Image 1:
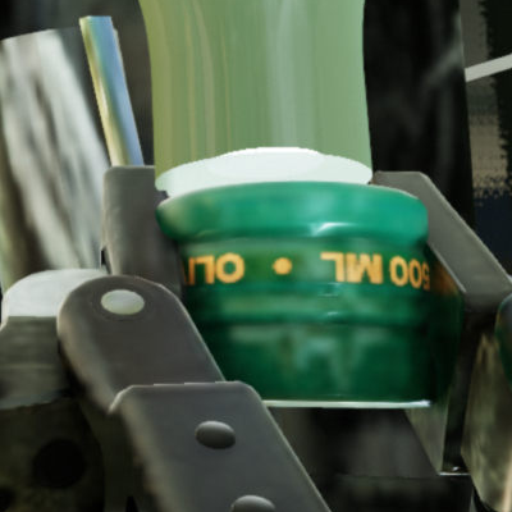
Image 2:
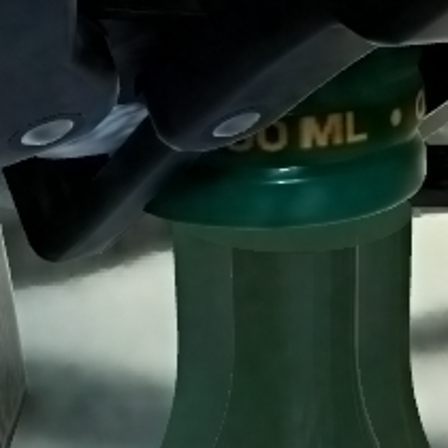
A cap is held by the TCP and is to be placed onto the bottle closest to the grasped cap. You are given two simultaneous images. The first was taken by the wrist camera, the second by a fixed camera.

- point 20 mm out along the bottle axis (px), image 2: x=290, y=17
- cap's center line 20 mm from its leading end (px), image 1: x=293, y=376
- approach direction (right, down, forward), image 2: [-0.01, 0.89, 0.45]
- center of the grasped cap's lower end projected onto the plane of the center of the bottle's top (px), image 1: x=285, y=180
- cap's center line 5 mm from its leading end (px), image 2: x=272, y=142
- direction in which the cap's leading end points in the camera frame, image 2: [0.02, 0.92, 0.39]
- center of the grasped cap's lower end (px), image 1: x=287, y=203
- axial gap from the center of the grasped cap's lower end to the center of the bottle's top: 2.8 mm
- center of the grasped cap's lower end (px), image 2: x=274, y=190
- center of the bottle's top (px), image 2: x=292, y=209
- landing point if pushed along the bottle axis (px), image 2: x=274, y=216
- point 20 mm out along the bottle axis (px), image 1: x=271, y=351
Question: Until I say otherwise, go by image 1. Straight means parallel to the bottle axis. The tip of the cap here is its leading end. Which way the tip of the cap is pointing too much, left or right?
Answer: It points too much to the right.
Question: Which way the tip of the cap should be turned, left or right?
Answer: It should be turned to the left.
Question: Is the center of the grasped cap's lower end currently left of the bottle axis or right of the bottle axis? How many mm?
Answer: right, 2.7 mm
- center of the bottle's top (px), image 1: x=262, y=181
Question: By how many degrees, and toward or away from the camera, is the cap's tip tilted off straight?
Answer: 3.9 degrees, toward the camera.
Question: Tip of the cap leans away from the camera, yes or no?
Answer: No
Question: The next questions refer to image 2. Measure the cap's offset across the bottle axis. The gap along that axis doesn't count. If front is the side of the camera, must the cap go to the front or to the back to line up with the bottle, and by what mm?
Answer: To the back, 2.0 mm.
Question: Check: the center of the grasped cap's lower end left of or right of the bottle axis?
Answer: left
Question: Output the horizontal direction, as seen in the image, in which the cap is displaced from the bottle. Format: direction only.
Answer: left
